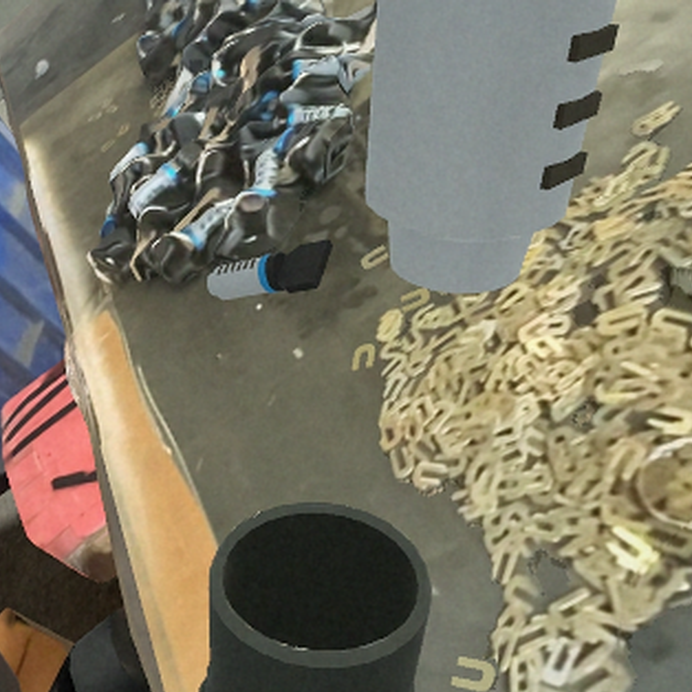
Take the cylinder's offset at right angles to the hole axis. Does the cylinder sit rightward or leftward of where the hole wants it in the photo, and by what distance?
Rightward, 7.7 mm

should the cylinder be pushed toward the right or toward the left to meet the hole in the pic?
toward the left

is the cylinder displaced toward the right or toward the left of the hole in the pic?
toward the right

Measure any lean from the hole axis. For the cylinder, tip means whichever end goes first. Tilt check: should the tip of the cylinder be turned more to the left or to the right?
left

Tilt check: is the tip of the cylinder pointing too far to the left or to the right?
right

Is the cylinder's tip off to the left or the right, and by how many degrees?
The right, 2°

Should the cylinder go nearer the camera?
Yes
